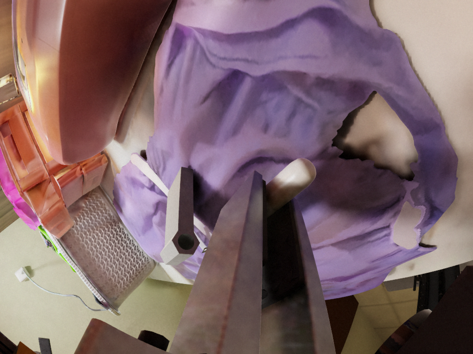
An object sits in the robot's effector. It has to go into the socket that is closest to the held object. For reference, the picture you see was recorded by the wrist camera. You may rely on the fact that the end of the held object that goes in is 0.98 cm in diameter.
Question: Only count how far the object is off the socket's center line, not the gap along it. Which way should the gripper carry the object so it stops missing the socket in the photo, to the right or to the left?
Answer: It should carry it to the left.
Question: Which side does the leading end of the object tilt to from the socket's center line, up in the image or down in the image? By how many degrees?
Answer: Down, 7 deg
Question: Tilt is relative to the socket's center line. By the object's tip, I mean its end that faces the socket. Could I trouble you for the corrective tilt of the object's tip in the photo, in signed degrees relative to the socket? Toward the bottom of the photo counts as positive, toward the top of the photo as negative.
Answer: -7°
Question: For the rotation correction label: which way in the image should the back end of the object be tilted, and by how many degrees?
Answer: Left, 5°
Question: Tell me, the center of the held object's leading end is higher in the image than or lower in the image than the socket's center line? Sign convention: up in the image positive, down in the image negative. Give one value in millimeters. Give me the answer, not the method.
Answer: -6
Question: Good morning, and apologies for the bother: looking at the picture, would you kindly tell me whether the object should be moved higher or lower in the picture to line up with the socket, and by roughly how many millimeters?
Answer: Higher, by 6 mm
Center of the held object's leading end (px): (201, 252)
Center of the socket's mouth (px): (186, 241)
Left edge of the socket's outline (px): (177, 240)
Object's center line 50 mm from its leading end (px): (248, 216)
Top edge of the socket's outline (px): (186, 233)
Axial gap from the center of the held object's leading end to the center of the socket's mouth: 3 mm
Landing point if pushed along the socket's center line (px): (200, 253)
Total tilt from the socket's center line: 9 deg
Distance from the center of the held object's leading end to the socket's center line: 12 mm
